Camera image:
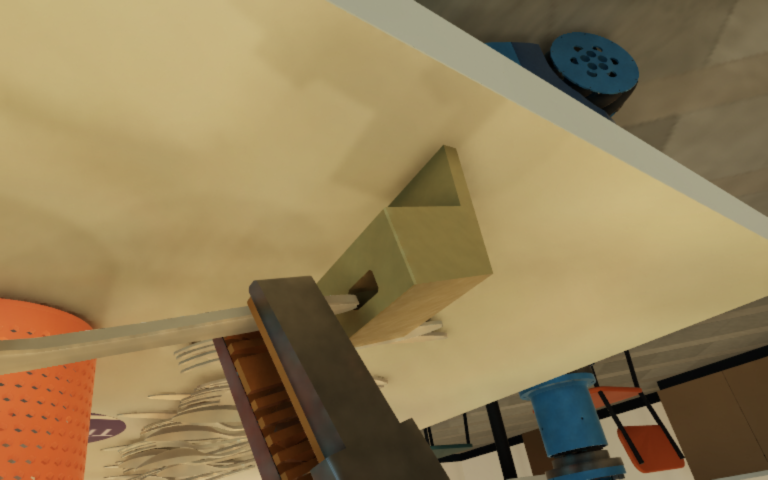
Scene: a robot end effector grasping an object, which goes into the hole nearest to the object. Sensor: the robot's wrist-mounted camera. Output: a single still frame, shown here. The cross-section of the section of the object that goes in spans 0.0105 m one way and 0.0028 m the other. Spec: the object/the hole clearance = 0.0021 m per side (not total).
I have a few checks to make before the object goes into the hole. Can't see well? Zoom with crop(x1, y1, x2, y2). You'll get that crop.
crop(290, 230, 410, 350)
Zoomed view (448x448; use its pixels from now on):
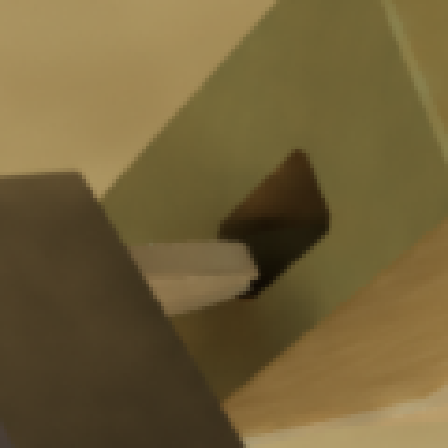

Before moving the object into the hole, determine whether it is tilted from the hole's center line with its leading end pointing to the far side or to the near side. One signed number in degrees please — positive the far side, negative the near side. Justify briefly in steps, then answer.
Leading end at (247, 269)
10 mm back along its center line: (149, 285)
If it were straight, that would be at (132, 286)
The difference has a component of 14.2 px to the near side
At about 6.97 px/mm, that's 14.2 / 6.97 = 2.0 mm
Its rear end leans asin(2.0 / 10) = 12° that way, so its leading end points to the far side
Answer: 12

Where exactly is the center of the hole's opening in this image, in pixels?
(271, 228)

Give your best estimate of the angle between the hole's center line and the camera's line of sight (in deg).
56 degrees

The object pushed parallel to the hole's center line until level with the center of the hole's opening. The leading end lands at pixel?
(271, 265)

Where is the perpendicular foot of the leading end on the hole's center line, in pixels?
(247, 231)
